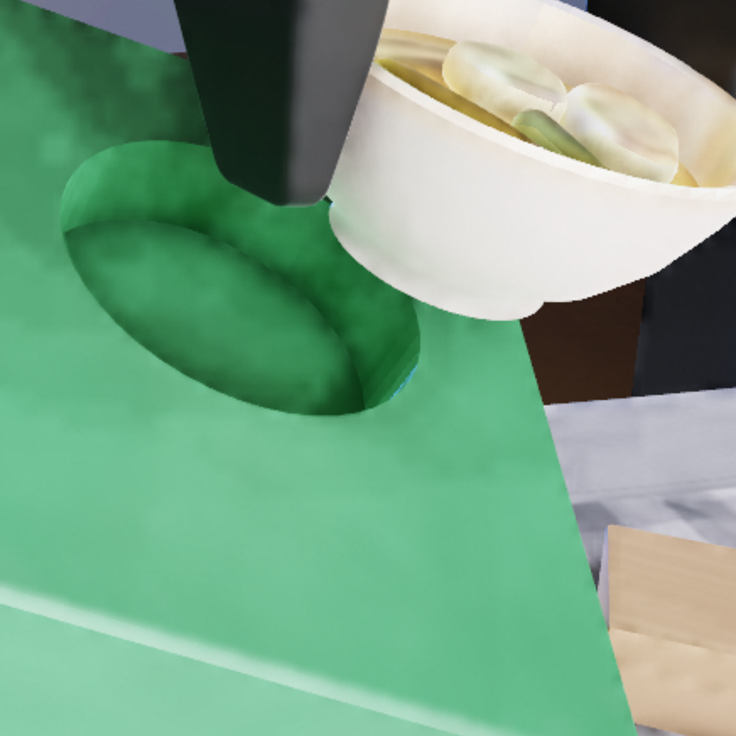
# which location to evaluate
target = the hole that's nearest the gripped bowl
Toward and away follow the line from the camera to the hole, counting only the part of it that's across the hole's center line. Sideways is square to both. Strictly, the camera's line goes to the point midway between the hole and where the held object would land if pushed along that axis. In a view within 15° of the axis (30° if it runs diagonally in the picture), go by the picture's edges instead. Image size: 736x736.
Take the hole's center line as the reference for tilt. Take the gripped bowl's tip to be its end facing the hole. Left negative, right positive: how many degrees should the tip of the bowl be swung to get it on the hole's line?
-7°

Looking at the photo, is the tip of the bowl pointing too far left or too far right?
It's pointing too far right.

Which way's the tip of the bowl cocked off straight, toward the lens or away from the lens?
Toward

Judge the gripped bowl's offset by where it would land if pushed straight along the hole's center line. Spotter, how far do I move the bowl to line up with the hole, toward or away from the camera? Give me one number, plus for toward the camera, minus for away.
-2 mm

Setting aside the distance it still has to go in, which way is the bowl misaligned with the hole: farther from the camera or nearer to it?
Nearer

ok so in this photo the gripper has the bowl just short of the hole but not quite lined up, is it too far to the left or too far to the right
too far to the right

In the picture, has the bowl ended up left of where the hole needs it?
No

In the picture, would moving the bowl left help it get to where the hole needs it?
Yes
